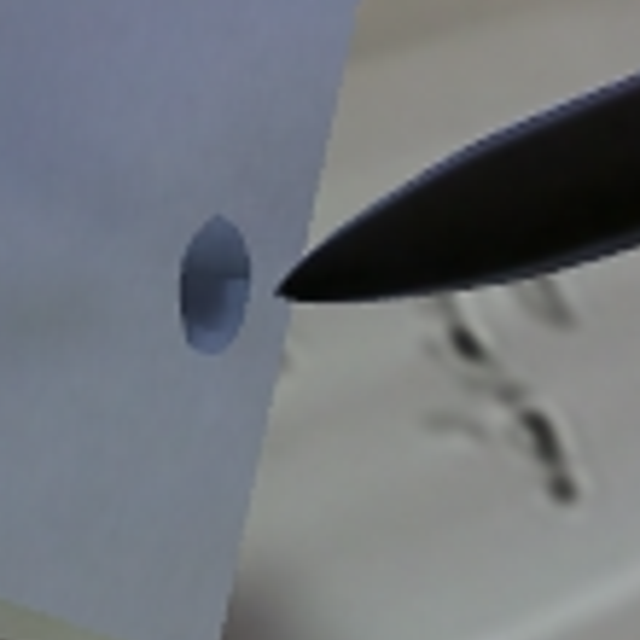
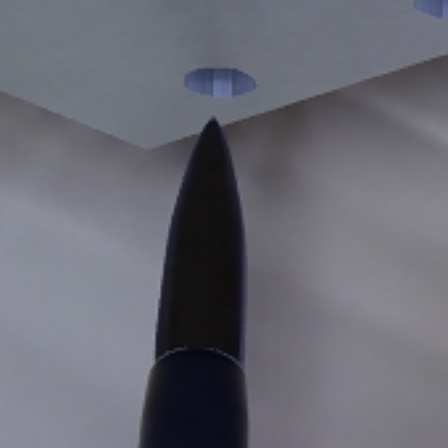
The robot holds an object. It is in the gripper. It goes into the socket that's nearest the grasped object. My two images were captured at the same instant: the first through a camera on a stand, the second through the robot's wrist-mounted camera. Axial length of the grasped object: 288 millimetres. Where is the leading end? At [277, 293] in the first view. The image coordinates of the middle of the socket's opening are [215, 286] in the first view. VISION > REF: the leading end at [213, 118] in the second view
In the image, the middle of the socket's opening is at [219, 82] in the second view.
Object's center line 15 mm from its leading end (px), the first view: [468, 222]
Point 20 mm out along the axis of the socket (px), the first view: [512, 315]
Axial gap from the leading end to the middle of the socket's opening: 0.0046 m
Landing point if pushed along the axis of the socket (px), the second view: [215, 81]
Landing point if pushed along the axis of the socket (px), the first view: [211, 286]
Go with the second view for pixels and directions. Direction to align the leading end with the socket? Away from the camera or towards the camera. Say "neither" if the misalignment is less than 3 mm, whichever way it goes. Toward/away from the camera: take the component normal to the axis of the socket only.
neither
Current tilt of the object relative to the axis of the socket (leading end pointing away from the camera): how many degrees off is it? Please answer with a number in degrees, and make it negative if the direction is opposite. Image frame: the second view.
23
